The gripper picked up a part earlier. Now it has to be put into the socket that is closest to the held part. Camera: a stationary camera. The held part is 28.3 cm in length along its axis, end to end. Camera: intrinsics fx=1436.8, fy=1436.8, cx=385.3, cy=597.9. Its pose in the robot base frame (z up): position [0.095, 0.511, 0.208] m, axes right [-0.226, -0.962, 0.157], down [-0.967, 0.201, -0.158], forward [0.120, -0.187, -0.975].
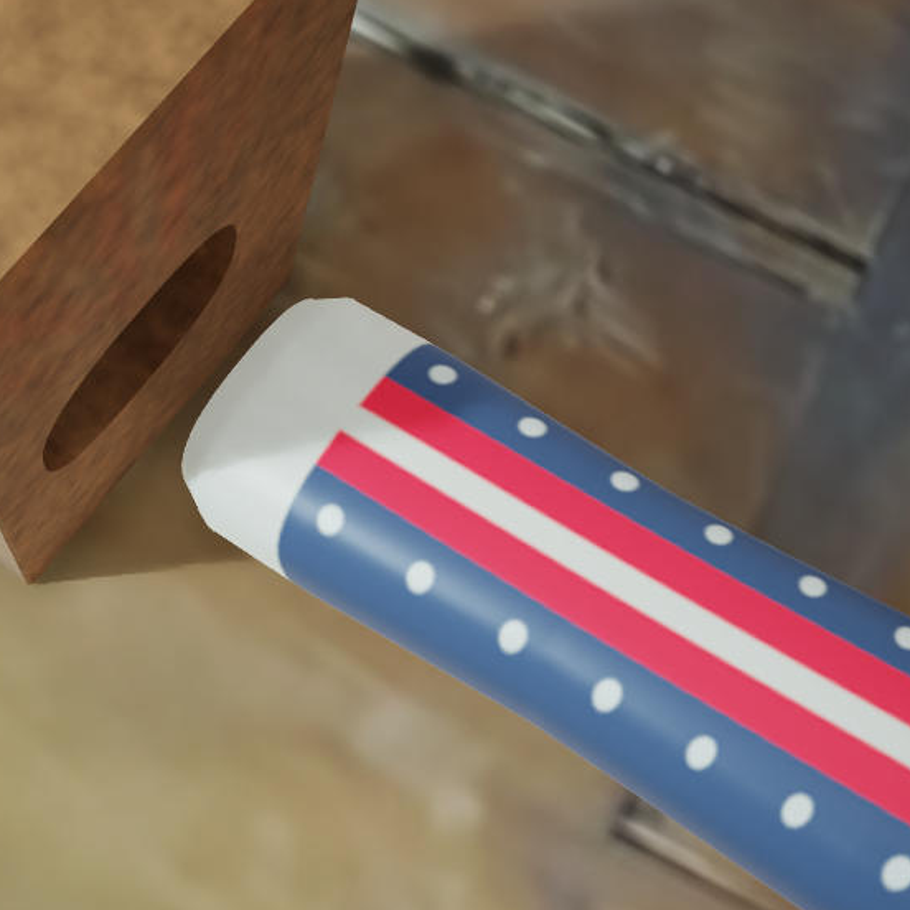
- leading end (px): [249, 394]
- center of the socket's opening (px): [142, 350]
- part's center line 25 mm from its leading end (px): [422, 501]
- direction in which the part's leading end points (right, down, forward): [-0.80, -0.52, 0.31]
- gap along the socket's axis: 12.8 mm
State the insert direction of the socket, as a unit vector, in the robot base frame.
[0.77, 0.64, 0.00]
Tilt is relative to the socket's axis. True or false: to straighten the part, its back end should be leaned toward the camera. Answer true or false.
false
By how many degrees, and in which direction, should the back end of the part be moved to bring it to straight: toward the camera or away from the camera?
19°, away from the camera
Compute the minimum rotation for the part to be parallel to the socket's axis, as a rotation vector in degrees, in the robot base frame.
[13, -15, 0]
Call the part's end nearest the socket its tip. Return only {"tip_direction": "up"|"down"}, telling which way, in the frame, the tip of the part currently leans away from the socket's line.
{"tip_direction": "down"}
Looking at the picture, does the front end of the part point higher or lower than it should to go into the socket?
lower
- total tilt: 20 degrees
